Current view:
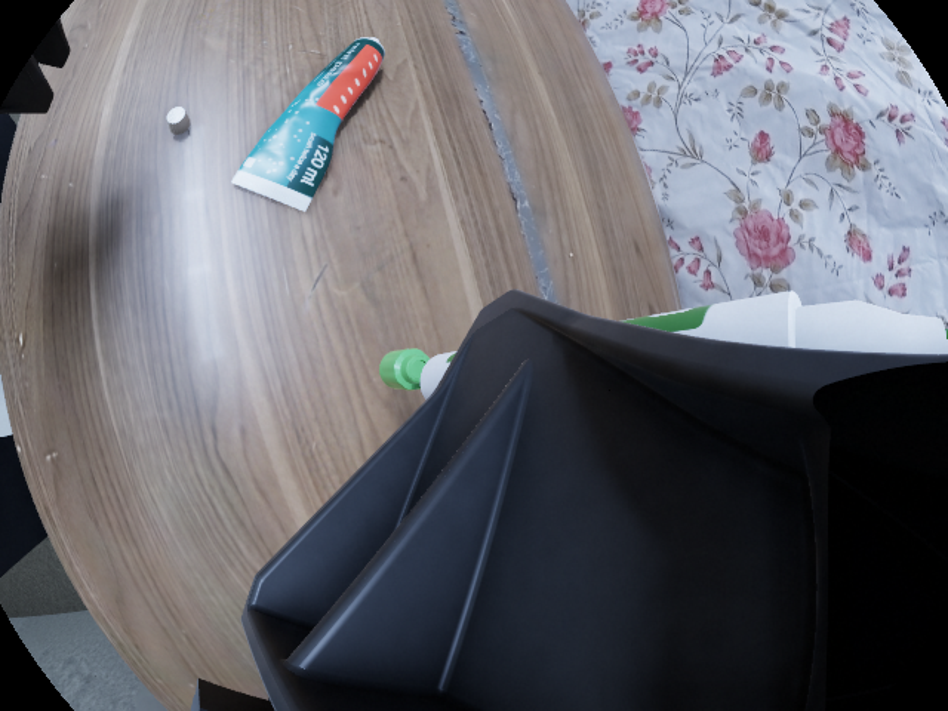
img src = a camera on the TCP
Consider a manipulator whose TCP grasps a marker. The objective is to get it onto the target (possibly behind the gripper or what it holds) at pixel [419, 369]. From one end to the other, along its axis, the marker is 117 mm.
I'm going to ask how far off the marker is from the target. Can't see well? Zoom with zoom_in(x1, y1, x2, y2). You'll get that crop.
zoom_in(370, 310, 520, 460)
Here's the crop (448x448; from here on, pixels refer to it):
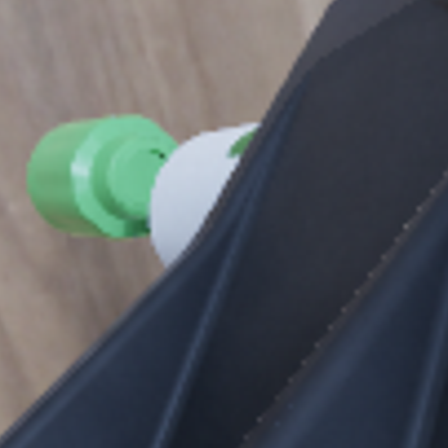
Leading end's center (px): [225, 215]
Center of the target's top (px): [148, 176]
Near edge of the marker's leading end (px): [146, 215]
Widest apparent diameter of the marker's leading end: 168 px
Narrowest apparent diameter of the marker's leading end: 151 px
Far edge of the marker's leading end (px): [299, 214]
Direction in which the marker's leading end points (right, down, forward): [-0.51, 0.07, 0.85]
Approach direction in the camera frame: [-0.50, 0.05, 0.86]
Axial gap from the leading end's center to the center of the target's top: 30.6 mm
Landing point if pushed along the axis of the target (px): [120, 210]
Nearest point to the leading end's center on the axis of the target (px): [258, 172]

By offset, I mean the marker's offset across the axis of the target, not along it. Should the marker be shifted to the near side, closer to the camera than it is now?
No

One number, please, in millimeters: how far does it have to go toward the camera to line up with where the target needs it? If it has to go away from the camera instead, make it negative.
-3.8 mm

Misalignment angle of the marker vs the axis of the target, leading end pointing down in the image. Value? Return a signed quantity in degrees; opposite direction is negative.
2
